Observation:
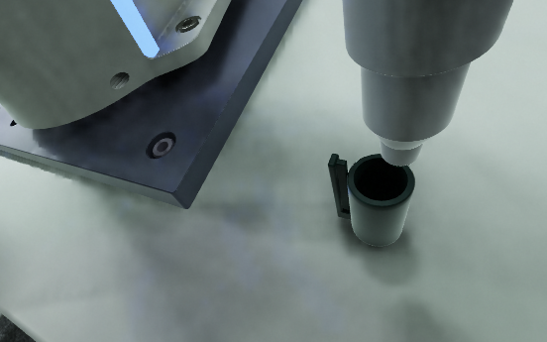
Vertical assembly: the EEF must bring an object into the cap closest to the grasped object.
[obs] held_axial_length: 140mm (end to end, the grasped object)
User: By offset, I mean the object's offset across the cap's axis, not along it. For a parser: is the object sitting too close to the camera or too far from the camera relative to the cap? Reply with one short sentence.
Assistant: It is too close to the camera.
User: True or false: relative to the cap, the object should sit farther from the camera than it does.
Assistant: True
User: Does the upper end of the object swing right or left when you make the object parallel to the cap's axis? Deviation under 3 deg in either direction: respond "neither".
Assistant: neither
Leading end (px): [397, 163]
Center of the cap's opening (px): [379, 178]
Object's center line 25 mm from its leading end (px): [411, 64]
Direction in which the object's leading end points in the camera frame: [0.30, 0.56, 0.77]
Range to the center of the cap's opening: 8.4 cm
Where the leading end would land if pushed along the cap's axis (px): [392, 200]
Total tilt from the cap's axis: 1 deg
